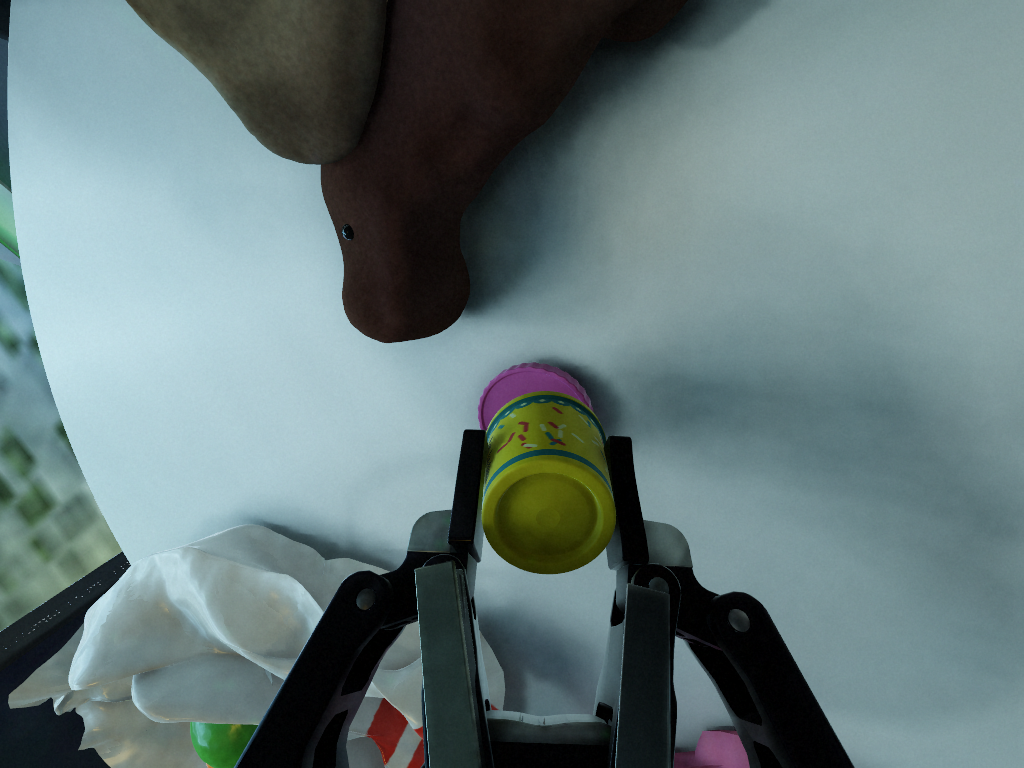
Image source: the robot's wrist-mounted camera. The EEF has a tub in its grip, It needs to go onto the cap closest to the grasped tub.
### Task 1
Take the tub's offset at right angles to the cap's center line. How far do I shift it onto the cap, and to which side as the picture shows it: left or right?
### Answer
9 mm to the left
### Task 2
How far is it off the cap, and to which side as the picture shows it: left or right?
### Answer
9 mm to the right
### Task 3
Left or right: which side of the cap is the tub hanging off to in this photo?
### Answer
right
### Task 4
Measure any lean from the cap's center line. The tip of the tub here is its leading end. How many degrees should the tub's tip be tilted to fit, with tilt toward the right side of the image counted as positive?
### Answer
10°
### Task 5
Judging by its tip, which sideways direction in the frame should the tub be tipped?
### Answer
Right
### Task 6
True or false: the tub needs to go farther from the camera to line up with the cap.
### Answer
True
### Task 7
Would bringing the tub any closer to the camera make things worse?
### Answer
Yes
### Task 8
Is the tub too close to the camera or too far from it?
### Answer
Too close
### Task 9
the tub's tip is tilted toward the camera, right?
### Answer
no
